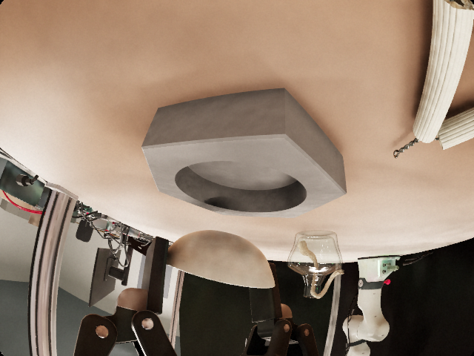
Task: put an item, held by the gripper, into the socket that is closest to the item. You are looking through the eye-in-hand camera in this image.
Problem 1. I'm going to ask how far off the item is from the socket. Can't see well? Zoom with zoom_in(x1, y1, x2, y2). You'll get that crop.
zoom_in(90, 96, 350, 356)
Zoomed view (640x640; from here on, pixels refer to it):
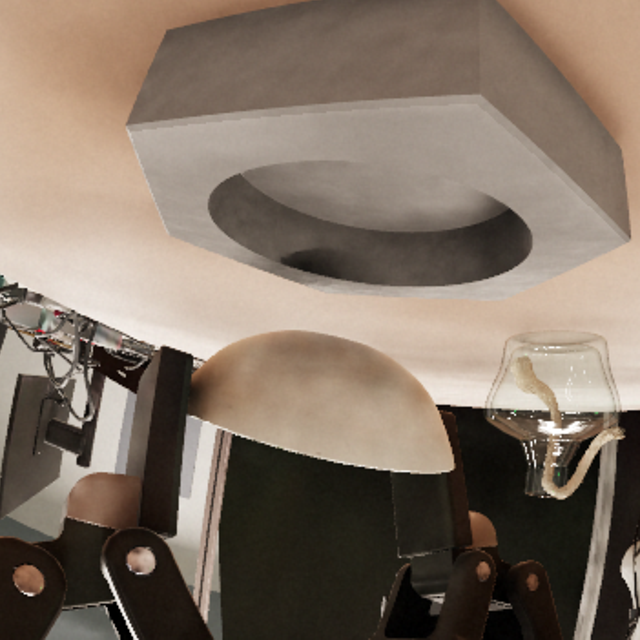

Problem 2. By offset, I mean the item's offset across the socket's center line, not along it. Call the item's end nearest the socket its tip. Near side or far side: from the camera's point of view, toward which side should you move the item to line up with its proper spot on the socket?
Near side

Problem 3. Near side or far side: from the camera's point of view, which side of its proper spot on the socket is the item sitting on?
Far side

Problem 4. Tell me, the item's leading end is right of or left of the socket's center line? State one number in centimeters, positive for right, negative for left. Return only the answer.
-0.41

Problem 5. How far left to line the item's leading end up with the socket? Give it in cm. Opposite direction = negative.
-0.41

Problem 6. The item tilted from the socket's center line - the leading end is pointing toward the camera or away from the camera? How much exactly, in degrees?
1 deg toward
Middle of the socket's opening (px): [367, 241]
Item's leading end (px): [334, 339]
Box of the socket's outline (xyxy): [207, 160, 532, 286]
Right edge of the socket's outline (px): [522, 262]
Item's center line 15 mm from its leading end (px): [320, 400]
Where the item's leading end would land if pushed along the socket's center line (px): [343, 276]
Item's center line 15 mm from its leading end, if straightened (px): [325, 401]
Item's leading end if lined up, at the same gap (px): [356, 322]
